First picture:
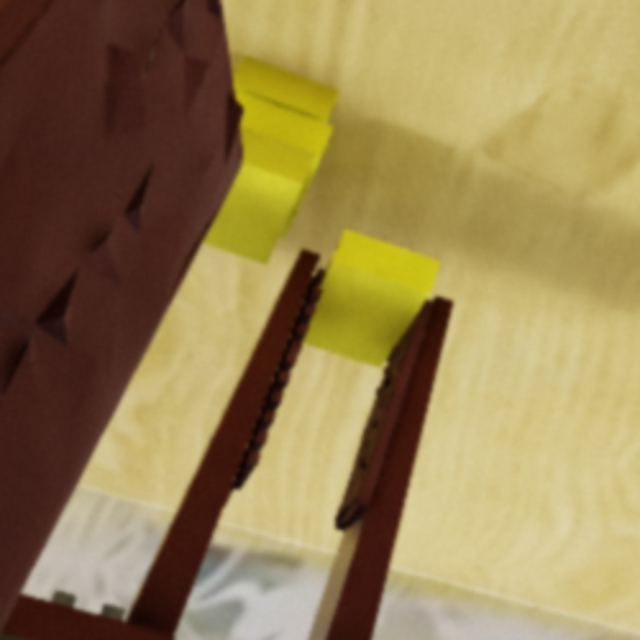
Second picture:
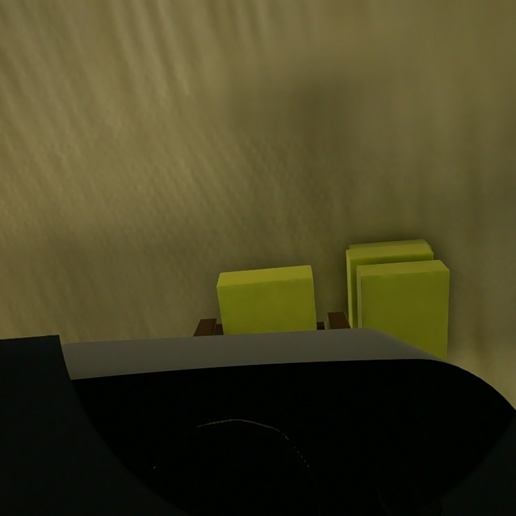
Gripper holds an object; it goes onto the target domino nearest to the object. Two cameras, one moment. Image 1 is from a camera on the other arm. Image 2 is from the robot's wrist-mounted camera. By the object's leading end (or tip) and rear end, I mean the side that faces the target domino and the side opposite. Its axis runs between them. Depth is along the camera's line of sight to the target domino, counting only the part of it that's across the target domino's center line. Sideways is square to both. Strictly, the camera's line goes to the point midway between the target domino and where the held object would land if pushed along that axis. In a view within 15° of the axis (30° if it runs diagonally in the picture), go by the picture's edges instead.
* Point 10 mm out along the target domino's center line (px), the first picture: (217, 254)
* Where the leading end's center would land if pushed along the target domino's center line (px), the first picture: (375, 270)
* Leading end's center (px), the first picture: (369, 286)
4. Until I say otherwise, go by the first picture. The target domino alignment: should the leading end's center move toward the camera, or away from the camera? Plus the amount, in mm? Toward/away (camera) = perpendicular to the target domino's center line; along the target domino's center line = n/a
Toward, 6.4 mm
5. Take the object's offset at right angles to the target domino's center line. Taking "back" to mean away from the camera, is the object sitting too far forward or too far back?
too far back
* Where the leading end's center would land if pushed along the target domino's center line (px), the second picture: (275, 348)
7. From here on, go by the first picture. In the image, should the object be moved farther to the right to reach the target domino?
No
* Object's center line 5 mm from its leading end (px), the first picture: (362, 308)
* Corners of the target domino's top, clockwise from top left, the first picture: (200, 147), (304, 184), (267, 266), (174, 234)
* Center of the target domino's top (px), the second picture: (404, 360)
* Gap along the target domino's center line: 3.9 mm
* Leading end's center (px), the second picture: (275, 356)
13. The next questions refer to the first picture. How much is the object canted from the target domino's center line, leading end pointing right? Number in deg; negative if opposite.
0
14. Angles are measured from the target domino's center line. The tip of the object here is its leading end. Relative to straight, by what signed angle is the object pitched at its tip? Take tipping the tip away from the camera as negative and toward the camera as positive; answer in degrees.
-2°
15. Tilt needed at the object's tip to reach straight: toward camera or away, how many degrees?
Toward, 2°
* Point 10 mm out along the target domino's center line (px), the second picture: (415, 383)
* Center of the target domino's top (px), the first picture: (236, 211)
